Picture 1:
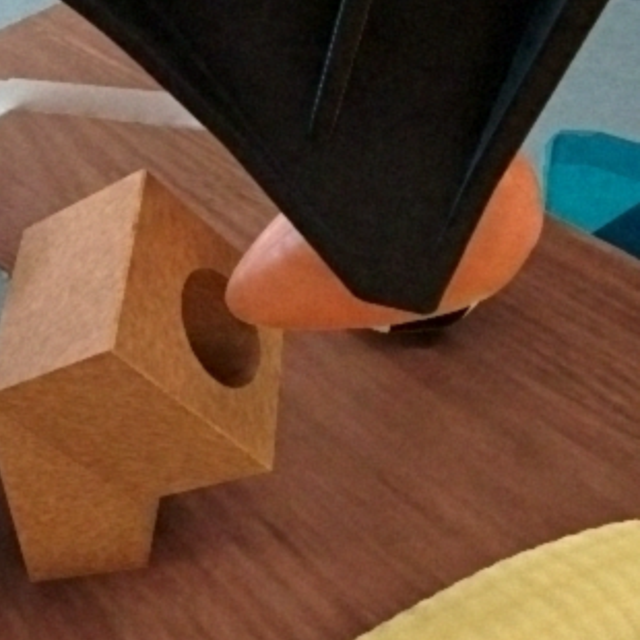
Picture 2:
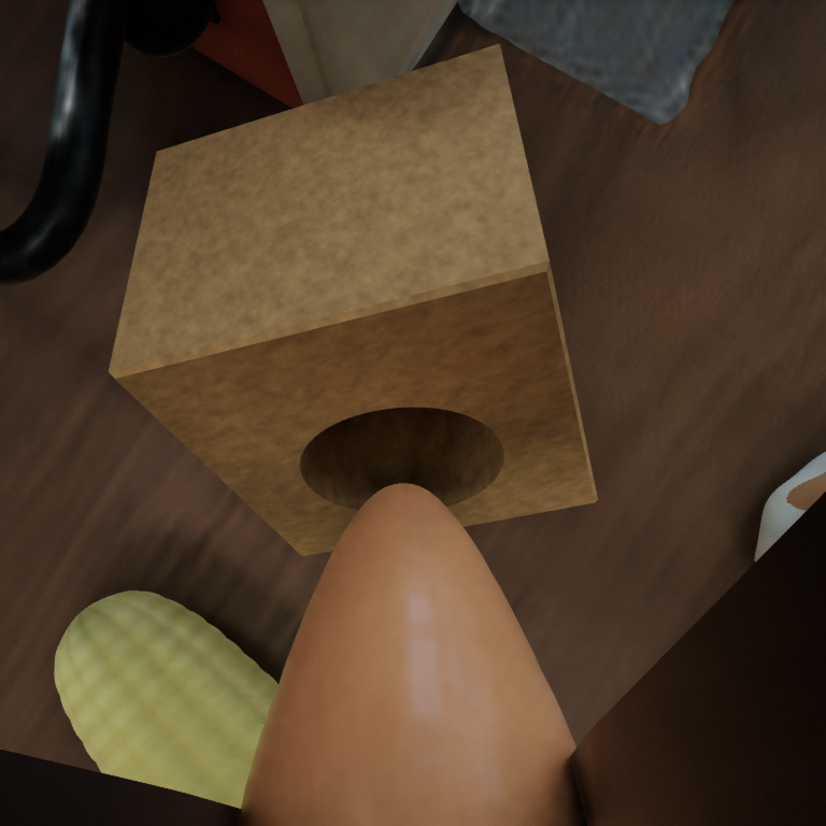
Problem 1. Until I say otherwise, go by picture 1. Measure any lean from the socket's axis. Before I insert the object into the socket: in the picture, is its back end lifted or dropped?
Lifted
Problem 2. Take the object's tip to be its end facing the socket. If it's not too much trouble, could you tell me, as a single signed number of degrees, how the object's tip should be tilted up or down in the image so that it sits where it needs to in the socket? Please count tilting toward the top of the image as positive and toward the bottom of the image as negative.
+3.3°
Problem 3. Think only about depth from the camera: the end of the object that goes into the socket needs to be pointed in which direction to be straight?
Toward the camera
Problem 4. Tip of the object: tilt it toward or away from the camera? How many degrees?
Toward, 2.2°
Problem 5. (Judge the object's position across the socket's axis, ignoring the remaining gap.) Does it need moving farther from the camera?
Yes.
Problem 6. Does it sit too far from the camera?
No.
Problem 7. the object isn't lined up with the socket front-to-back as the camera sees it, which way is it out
forward, toward the camera
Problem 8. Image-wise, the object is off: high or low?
High
